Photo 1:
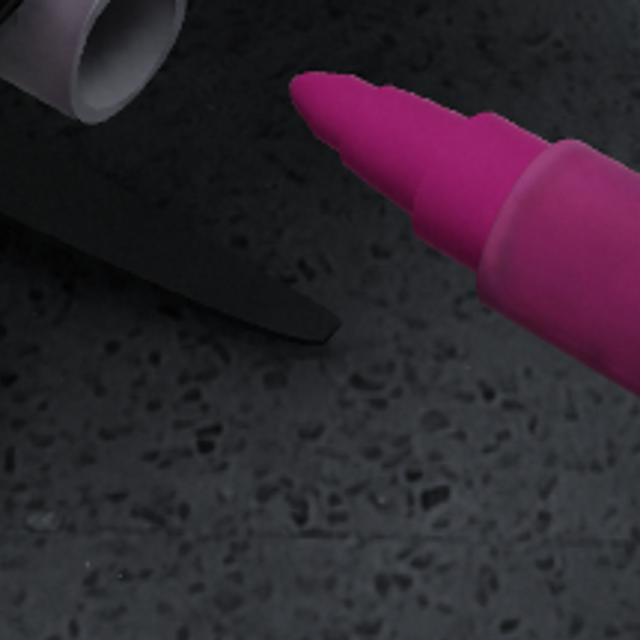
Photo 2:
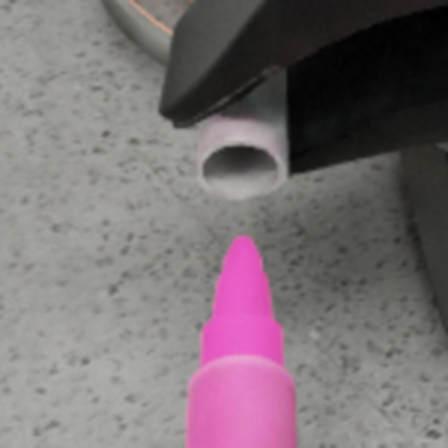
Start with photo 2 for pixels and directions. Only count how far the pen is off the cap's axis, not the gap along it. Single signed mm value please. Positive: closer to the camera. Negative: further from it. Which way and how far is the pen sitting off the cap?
5.2

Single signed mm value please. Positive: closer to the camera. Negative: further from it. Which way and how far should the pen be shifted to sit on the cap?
-5.2
